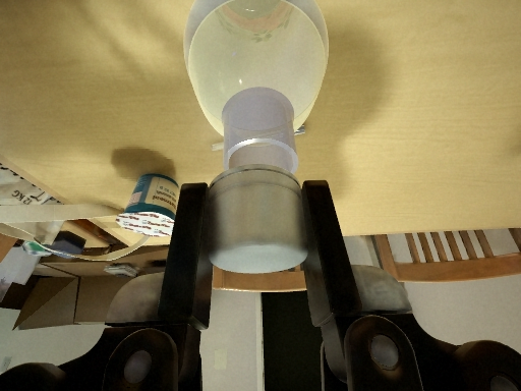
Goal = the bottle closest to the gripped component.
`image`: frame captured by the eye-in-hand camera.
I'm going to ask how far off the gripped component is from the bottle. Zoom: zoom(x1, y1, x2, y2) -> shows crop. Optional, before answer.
zoom(120, 80, 340, 300)
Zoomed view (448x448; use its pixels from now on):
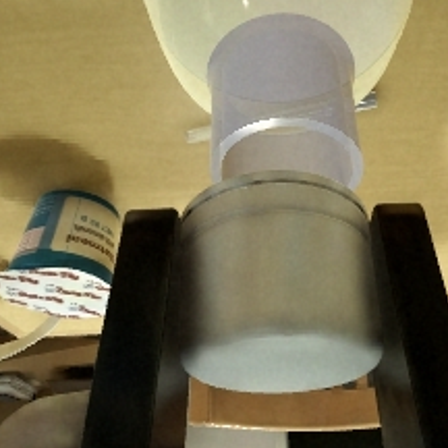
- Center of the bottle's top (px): (287,175)
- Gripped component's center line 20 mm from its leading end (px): (277,342)
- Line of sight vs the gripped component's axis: 57°
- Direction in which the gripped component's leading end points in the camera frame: [-0.04, -0.84, 0.53]
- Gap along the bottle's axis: 5.4 mm
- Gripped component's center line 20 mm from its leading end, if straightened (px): (276,342)
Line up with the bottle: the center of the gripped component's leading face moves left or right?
Right
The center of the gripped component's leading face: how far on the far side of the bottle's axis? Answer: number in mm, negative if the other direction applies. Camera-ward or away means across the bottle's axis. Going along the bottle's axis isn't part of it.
+7.3
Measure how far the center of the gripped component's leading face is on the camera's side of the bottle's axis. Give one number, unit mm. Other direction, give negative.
-7.3
